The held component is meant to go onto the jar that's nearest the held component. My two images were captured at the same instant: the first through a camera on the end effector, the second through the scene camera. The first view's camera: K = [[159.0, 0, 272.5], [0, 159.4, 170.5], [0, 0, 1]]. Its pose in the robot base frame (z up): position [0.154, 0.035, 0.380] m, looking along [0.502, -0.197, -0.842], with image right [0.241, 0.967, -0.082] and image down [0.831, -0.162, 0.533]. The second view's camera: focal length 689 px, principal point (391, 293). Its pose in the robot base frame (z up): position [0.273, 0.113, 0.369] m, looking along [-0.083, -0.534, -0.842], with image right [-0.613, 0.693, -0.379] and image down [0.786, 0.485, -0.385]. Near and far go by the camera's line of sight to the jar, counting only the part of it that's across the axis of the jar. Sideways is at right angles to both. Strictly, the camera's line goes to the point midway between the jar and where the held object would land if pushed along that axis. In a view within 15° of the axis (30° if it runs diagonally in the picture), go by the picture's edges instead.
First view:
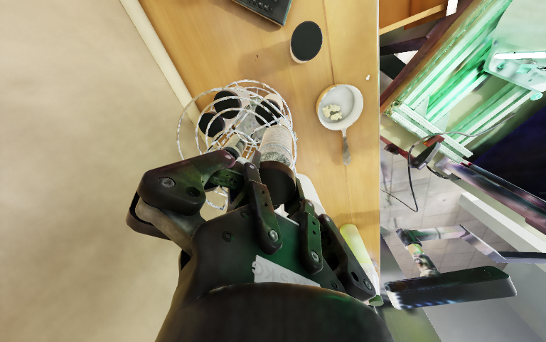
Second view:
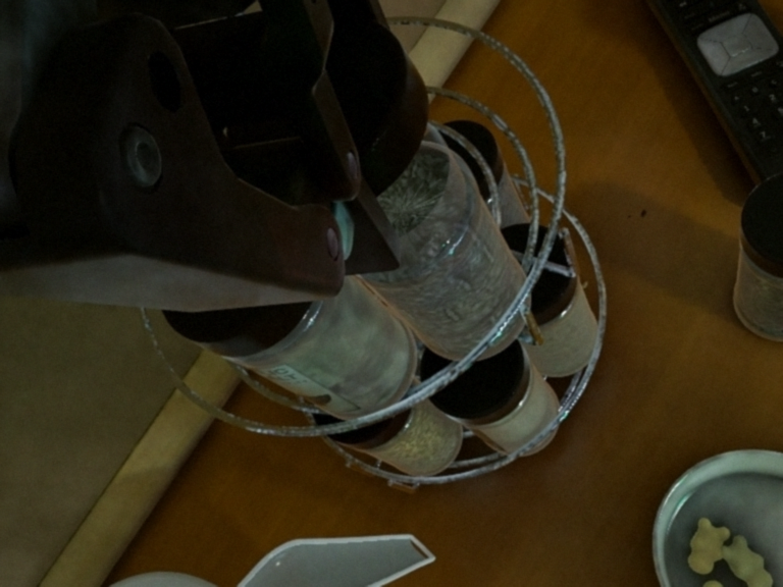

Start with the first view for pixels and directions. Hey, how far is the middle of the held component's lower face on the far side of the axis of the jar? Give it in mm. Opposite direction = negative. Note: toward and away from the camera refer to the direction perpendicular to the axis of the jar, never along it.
0.2
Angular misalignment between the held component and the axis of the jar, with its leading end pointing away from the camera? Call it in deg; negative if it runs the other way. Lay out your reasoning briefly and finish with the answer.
Leading end at (272, 180)
10 mm back along its center line: (271, 186)
If it were straight, that would be at (271, 186)
The difference has a component of 0.4 px away from the camera
At about 0.86 px/mm, that's 0.4 / 0.86 = 0.5 mm
Its tail end leans asin(0.5 / 10) = 3° that way, so its leading end points towards the camera
=> -3
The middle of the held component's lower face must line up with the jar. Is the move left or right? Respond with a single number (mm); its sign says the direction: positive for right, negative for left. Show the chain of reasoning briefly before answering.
Leading end at (272, 180), jar at (273, 161)
Gap along the axis ≈ 36.2 mm
Pushed straight on, it lands at (274, 161)
Its miss has a component of 0.9 px right
Scale that way ≈ 0.86 px/mm
Offset = 0.9 / 0.86 = 1.0 mm
=> -1.0
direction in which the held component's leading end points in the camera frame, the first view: [0.09, -0.57, 0.82]
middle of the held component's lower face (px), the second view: (338, 132)
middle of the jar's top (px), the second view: (396, 206)
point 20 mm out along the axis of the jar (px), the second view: (366, 167)
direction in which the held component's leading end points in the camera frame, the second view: [0.42, 0.36, 0.83]
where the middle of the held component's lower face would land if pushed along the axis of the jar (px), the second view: (397, 209)
